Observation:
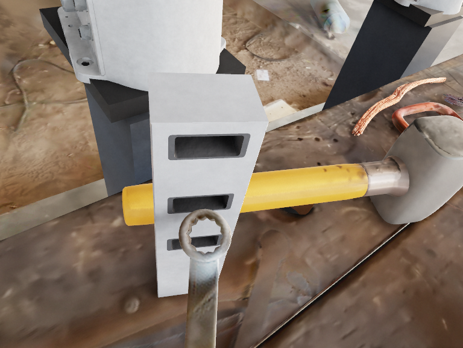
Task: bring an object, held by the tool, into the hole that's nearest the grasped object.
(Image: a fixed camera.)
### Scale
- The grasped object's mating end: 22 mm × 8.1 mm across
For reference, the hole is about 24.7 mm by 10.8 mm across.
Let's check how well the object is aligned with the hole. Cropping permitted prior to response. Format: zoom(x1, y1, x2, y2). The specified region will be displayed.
zoom(80, 108, 320, 348)
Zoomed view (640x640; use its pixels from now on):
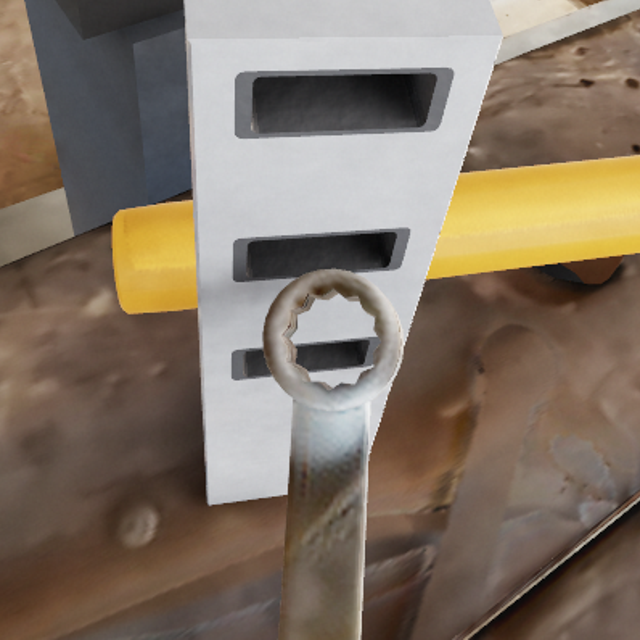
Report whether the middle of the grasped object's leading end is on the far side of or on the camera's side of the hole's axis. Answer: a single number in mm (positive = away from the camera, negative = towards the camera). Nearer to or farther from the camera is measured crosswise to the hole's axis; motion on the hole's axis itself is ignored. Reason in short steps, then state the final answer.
Leading end at (337, 271), hole at (321, 255)
Gap along the axis ≈ 4.5 mm
Pushed straight in, it lands at (333, 248)
Its miss has a component of 4.3 px towards the camera
Scale that way ≈ 3.33 px/mm
Offset = 4.3 / 3.33 = 1.3 mm
Answer: -1.3
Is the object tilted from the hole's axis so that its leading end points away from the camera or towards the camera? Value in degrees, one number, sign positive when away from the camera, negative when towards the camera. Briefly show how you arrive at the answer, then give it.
If it were straight, the object would be seen about 58° from end-on
It's seen about 83° from end-on
Its tail end leans 83 - 58 = 25° away from the camera, so its leading end points towards the camera
Answer: -25
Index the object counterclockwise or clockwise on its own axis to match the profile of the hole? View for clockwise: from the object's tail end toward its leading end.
Clockwise
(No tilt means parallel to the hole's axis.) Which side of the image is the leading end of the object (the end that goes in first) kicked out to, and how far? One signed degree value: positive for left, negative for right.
-14°
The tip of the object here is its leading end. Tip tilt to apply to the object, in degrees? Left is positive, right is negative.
+14°
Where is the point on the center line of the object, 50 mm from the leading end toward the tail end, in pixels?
(312, 604)
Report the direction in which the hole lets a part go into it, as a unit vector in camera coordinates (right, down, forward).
[-0.19, -0.77, 0.61]
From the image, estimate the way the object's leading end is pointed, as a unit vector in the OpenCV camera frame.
[0.06, -0.97, 0.23]
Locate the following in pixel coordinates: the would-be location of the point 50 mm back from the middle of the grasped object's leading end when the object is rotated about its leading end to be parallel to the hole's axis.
(393, 598)
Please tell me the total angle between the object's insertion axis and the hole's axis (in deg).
29°
